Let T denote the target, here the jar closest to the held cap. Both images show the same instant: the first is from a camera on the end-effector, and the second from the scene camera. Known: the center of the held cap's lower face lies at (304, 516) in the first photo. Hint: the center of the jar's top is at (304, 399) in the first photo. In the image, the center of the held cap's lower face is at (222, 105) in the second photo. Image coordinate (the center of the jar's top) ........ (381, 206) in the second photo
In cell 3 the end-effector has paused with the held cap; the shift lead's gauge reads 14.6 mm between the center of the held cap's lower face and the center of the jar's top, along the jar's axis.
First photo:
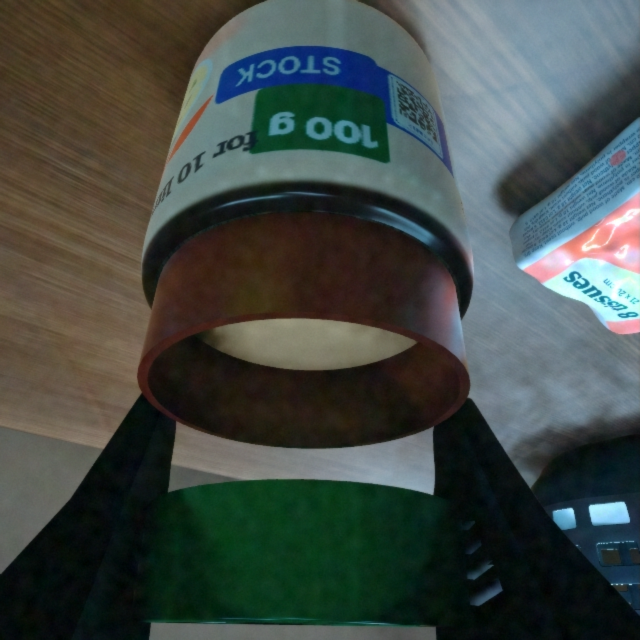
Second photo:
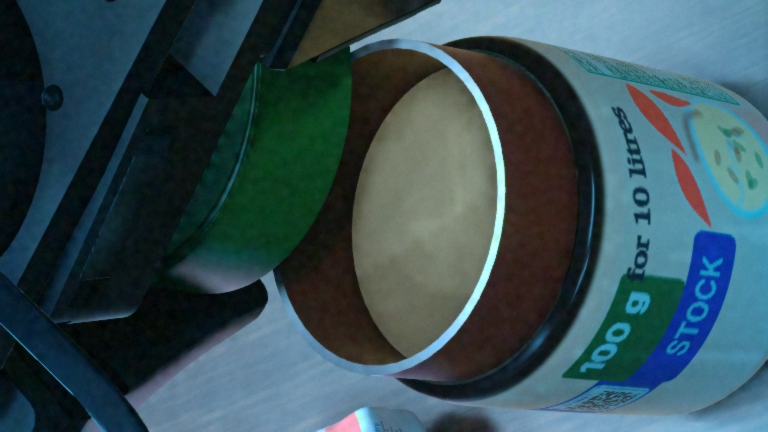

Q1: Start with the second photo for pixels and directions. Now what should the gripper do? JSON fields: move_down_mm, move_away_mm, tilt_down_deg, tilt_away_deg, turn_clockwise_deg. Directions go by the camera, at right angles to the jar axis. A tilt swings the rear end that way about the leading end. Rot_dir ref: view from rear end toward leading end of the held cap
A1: {"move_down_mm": 13.2, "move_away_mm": -29.0, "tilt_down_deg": 0, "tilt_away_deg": 0, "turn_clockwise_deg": 0}
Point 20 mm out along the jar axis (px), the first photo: (300, 513)
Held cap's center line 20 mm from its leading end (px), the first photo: (302, 621)
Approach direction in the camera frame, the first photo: [0.02, -0.85, 0.53]
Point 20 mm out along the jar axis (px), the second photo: (297, 194)
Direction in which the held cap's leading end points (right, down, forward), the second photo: [0.72, 0.10, 0.69]
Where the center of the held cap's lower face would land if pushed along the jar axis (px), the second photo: (283, 115)
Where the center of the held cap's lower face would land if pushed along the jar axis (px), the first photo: (306, 451)
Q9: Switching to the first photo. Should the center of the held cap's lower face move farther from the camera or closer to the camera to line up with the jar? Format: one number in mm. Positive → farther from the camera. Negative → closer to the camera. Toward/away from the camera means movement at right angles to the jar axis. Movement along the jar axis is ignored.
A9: -31.8
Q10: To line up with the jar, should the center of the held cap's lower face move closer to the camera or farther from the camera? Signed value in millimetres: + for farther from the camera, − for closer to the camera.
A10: -31.8
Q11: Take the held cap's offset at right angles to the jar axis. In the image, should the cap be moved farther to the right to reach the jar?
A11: No
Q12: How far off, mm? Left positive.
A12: -0.8 mm
